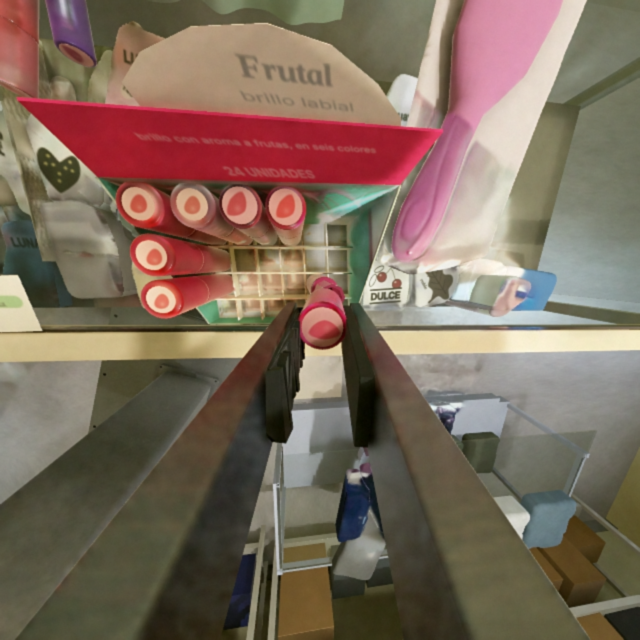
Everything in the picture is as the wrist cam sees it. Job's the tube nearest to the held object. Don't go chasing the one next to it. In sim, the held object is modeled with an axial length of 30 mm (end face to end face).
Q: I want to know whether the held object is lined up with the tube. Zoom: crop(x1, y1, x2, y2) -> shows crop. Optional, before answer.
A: crop(280, 250, 380, 350)
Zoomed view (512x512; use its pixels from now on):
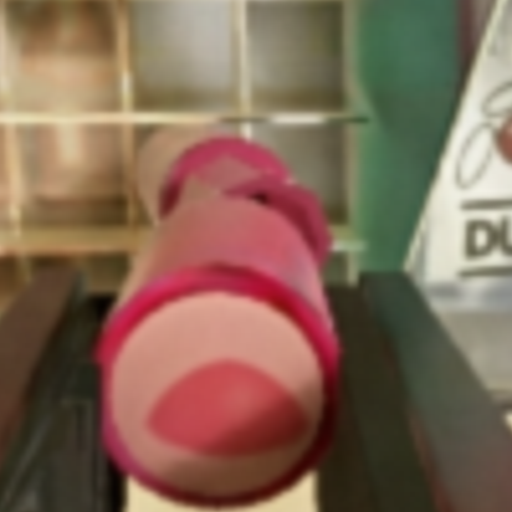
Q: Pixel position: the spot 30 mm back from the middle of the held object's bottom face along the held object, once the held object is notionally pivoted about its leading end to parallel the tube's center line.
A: [284, 373]
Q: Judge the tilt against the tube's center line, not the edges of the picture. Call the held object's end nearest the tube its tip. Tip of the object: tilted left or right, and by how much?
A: Right by 8°
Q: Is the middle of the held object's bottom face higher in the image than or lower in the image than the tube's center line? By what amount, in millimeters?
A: lower, 3.6 mm
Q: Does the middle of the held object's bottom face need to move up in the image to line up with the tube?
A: yes
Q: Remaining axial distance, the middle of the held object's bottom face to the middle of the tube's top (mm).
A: Hard to tell from nearly end-on: about 2 to 13 mm. A look from the side would settle it.
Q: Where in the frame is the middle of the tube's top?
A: [266, 242]
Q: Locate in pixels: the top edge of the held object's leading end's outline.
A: [224, 196]
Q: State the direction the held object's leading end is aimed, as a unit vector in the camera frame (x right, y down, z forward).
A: [0.03, -0.29, 0.96]
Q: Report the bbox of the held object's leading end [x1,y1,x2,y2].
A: [132, 196, 317, 376]
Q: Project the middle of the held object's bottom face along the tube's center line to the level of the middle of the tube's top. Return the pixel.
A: [218, 280]
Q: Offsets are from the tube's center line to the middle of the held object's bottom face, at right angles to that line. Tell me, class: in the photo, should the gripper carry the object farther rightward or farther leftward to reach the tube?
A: It should carry it farther rightward.
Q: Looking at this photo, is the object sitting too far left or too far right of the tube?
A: It's sitting too far left.
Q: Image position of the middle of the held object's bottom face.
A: [224, 289]
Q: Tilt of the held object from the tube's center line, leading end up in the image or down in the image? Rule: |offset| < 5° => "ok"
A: ok
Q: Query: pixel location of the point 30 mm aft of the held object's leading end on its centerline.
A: [216, 396]
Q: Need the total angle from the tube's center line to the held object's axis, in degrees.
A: 9°
